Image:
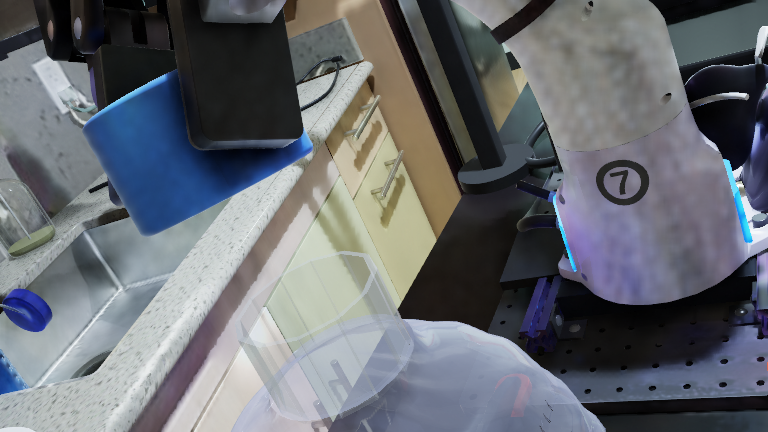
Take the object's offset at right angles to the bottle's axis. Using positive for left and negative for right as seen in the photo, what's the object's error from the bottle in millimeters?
+4 mm

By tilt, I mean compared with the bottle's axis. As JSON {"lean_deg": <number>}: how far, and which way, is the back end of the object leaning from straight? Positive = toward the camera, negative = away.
{"lean_deg": -14.4}

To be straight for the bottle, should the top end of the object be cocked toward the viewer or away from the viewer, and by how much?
Toward the viewer, 14.4°

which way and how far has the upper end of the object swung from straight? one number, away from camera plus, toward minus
+14.4°

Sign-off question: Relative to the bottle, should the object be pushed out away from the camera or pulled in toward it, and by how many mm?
In toward the camera, 3 mm
